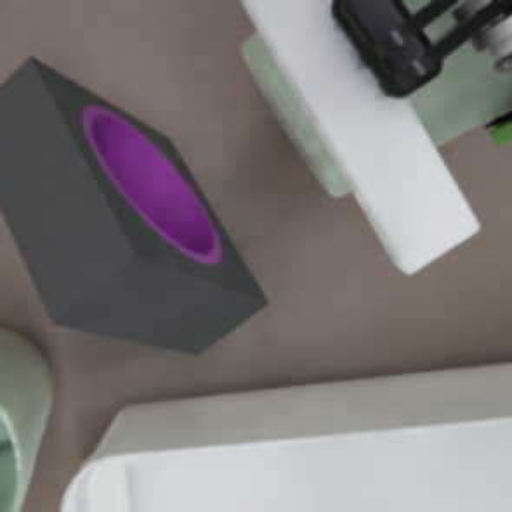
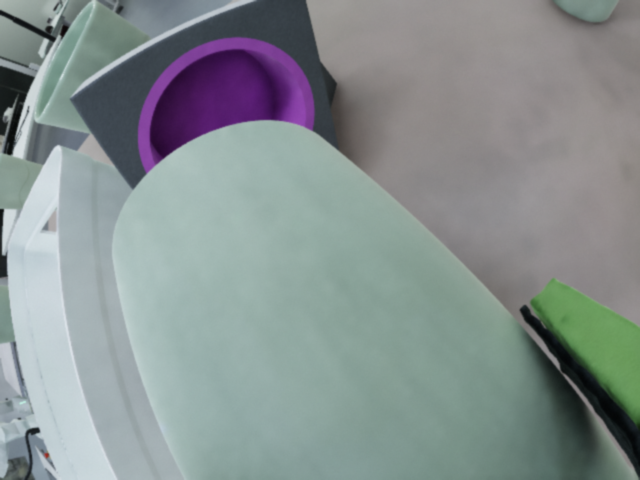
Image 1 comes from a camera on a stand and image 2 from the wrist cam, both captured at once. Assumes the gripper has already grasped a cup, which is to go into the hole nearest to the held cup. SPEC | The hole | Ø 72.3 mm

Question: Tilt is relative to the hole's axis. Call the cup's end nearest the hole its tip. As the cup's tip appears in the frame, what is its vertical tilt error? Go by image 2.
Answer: Tip tilted up

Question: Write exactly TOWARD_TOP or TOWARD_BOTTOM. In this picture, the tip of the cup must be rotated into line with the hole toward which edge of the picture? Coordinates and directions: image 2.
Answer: TOWARD_BOTTOM

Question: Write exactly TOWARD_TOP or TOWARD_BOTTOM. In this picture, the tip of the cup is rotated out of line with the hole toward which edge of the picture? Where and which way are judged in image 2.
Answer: TOWARD_TOP

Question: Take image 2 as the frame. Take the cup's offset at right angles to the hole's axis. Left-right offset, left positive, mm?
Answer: 20.3 mm

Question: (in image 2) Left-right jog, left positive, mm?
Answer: -20.3 mm

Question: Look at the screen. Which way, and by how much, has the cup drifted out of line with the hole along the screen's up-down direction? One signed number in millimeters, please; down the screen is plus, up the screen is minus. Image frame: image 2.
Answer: +1.3 mm

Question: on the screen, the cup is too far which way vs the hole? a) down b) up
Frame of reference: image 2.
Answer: a

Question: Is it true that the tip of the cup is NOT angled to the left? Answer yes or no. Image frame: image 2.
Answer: no

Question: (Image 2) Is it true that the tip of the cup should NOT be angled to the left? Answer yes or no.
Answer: yes
